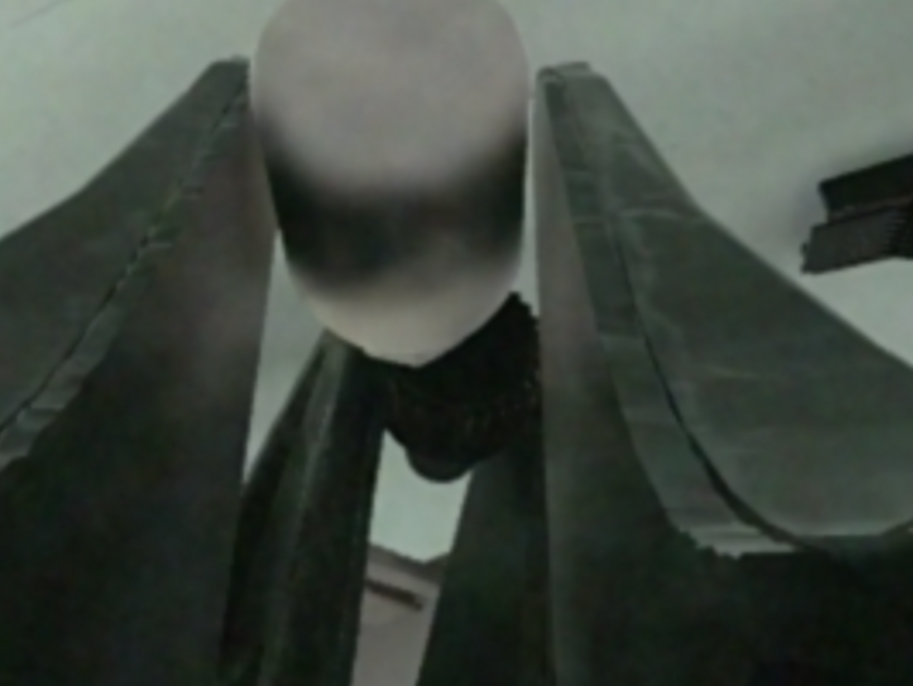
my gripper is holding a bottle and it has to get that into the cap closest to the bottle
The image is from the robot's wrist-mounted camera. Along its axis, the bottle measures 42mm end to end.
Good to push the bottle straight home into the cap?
Not yet. Tilt the bottle's tail end 5.1° right and 7.0° farther from the camera, pivoting on its leading end. Shift the bottle 5 mm right. Then slide it straight in.

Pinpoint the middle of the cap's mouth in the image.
(461, 338)

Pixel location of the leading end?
(409, 305)

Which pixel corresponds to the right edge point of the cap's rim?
(534, 350)

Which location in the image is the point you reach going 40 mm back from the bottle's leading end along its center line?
(390, 70)

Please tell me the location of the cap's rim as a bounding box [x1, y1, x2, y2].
[389, 277, 533, 403]

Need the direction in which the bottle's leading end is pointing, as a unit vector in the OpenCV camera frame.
[-0.02, 0.50, 0.87]

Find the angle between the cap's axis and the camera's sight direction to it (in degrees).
30.1°

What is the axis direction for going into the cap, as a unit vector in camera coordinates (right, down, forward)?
[-0.12, 0.59, 0.80]

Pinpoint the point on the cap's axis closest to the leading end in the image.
(465, 318)

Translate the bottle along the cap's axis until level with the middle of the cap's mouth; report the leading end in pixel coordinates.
(406, 325)
